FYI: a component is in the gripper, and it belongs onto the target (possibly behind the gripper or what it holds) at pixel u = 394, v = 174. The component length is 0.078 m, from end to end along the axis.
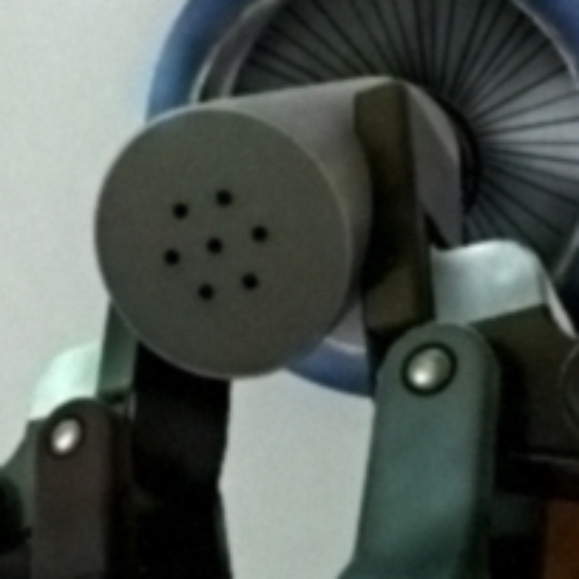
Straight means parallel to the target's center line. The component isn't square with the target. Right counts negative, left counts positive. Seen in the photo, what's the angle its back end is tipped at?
2°
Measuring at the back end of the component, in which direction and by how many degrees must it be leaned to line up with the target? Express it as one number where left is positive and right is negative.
-2°
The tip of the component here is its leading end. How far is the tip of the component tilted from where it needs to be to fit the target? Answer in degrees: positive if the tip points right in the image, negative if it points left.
+2°
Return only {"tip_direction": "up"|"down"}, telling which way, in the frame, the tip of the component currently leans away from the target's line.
{"tip_direction": "down"}
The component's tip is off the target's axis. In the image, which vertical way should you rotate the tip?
Up
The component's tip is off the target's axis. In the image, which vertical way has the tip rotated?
Down
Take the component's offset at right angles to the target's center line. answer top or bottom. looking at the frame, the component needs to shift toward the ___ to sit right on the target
bottom
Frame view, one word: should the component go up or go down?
down
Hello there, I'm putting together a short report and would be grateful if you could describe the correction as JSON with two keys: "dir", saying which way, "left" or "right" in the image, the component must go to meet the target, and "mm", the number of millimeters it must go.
{"dir": "right", "mm": 2}
